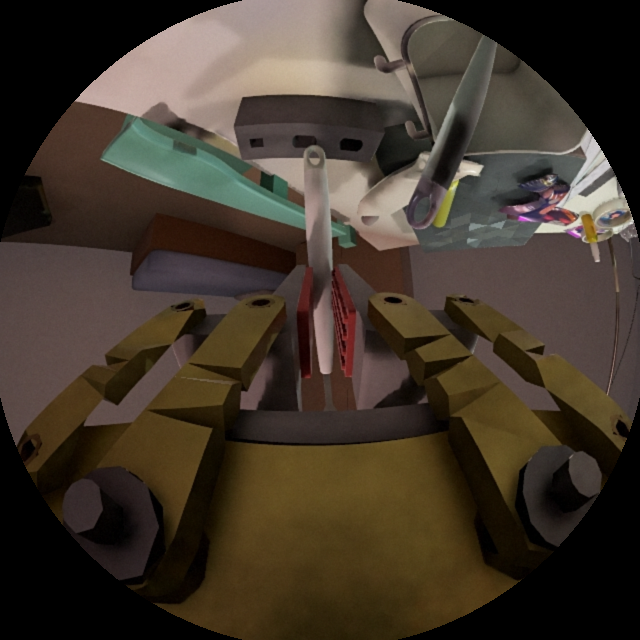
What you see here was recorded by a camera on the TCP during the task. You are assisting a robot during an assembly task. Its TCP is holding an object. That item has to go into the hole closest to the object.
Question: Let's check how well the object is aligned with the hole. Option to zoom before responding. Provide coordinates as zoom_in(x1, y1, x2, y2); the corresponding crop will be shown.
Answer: zoom_in(250, 110, 360, 220)
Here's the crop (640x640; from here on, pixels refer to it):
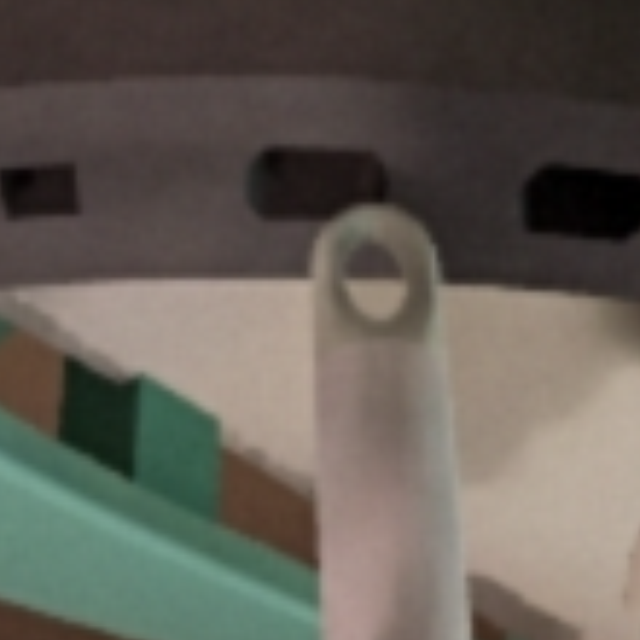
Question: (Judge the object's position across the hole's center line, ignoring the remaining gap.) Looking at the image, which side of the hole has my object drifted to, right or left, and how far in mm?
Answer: Right, 6.1 mm
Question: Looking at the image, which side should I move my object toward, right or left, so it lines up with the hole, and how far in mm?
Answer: Left, 6.1 mm
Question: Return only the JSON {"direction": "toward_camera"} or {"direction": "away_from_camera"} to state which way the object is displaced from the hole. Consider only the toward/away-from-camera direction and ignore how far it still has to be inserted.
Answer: {"direction": "toward_camera"}
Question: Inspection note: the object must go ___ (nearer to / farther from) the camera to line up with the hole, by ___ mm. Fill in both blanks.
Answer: Farther from, 4.0 mm
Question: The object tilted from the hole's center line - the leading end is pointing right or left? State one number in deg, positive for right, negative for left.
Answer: -1
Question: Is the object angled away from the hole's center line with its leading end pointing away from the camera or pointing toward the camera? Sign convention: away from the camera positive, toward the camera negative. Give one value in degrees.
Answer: -1
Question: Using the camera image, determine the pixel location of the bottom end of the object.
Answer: (370, 215)
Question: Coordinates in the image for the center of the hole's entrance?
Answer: (315, 184)
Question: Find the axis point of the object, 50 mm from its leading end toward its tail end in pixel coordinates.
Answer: (393, 582)
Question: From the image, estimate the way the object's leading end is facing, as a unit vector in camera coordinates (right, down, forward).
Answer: [-0.05, -1.00, 0.02]
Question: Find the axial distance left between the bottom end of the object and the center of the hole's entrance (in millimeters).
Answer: 9.8 mm
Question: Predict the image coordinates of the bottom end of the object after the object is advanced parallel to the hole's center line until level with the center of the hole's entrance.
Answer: (368, 160)
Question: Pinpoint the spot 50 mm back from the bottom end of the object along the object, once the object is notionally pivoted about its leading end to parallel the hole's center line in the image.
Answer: (385, 580)
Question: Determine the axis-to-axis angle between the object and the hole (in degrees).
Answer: 1°
